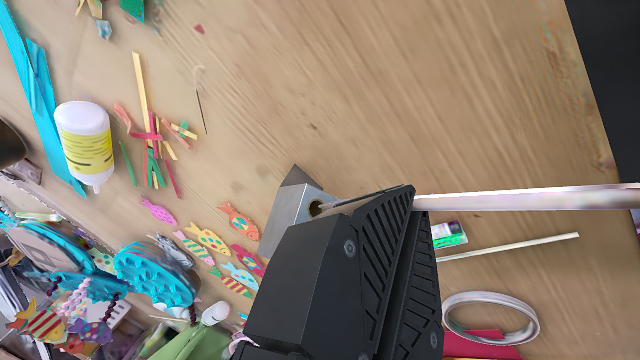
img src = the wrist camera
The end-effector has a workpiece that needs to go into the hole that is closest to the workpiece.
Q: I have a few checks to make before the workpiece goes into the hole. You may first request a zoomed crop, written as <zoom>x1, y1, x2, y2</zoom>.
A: <zoom>260, 130, 360, 230</zoom>
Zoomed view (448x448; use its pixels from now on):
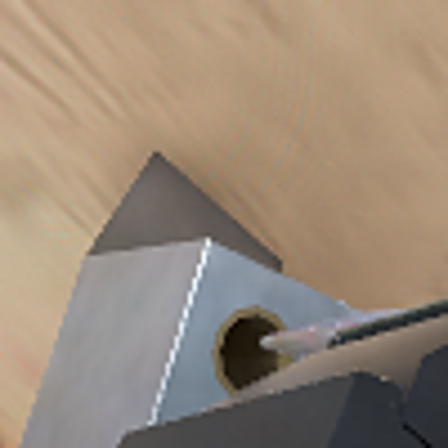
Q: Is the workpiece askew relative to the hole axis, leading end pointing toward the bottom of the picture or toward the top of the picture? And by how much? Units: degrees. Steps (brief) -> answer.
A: Leading end at (267, 342)
10 mm back along its center line: (309, 341)
If it were straight, that would be at (308, 342)
The difference has a component of 1.2 px toward the top of the picture
At about 7.42 px/mm, that's 1.2 / 7.42 = 0.2 mm
Its back end leans asin(0.2 / 10) = 1° that way, so its leading end points toward the bottom of the picture
So: Down, 1°
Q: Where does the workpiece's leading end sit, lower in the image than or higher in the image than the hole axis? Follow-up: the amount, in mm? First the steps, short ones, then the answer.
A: Leading end at (267, 342), hole at (254, 355)
Gap along the axis ≈ 6.3 mm
Pushed straight in, it lands at (243, 342)
Its miss has a component of 12.5 px toward the top of the picture
Scale that way ≈ 6.84 px/mm
Offset = 12.5 / 6.84 = 1.8 mm
So: Higher, 1.8 mm
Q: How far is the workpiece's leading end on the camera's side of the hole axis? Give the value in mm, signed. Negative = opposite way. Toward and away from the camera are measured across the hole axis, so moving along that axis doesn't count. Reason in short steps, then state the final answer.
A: Leading end at (267, 342), hole at (254, 355)
Gap along the axis ≈ 6.3 mm
Pushed straight in, it lands at (243, 342)
Its miss has a component of 10.3 px nearer to the camera
Scale that way ≈ 5.71 px/mm
Offset = 10.3 / 5.71 = 1.8 mm
So: 1.8
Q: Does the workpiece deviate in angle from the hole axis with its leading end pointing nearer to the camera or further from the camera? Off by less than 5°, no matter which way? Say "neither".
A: neither
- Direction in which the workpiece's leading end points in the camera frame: [-0.56, 0.10, 0.82]
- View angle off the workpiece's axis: 34°
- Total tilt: 1°
